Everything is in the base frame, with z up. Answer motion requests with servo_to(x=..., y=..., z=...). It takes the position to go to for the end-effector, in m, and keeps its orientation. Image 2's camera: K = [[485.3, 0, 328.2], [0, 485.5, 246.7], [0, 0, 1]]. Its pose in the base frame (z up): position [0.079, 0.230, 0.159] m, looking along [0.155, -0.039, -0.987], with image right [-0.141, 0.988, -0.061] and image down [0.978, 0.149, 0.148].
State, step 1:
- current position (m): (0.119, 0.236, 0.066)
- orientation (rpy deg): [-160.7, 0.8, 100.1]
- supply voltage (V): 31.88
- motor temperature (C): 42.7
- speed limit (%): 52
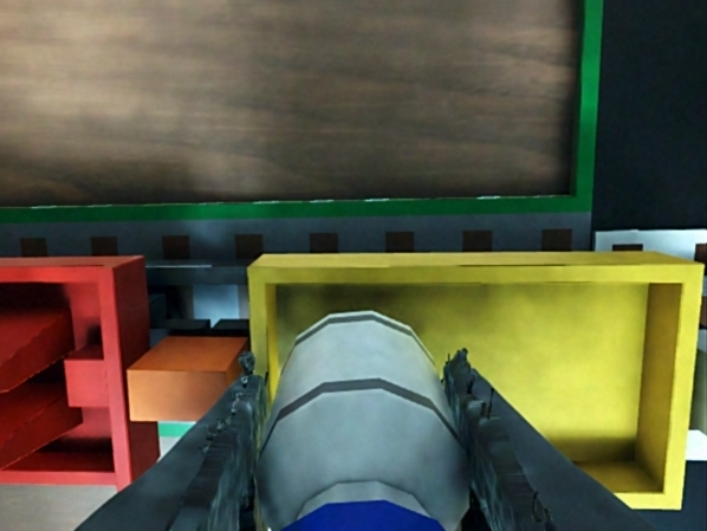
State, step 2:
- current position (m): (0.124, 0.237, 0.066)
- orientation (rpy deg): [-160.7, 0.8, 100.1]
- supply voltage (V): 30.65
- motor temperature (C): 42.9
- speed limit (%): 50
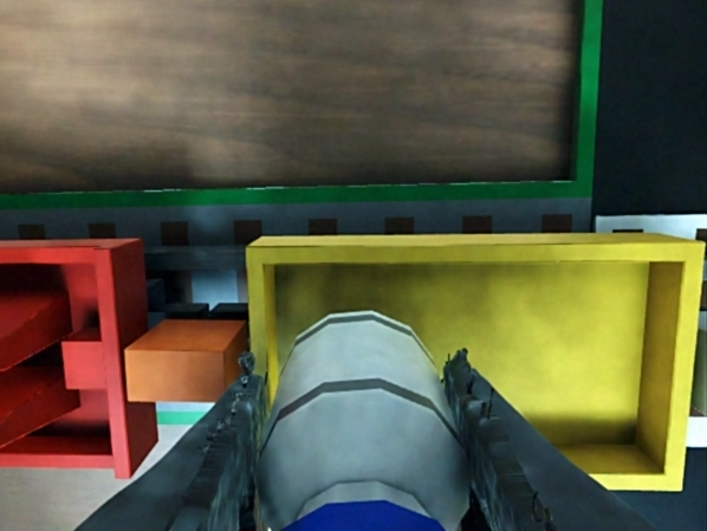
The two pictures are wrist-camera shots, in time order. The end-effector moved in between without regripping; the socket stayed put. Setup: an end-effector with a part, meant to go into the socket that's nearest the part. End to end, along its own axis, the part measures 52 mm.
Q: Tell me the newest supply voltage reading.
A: 30.65 V
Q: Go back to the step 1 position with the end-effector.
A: servo_to(x=0.119, y=0.236, z=0.066)
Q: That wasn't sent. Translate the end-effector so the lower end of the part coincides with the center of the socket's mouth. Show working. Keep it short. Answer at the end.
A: Now at (0.124, 0.237, 0.066)
Move by (-0.004, 0.023, -0.005)
x: 0.124 - 0.004 = 0.120
y: 0.237 + 0.023 = 0.260
z: 0.066 - 0.005 = 0.061
Answer: servo_to(x=0.120, y=0.260, z=0.061)
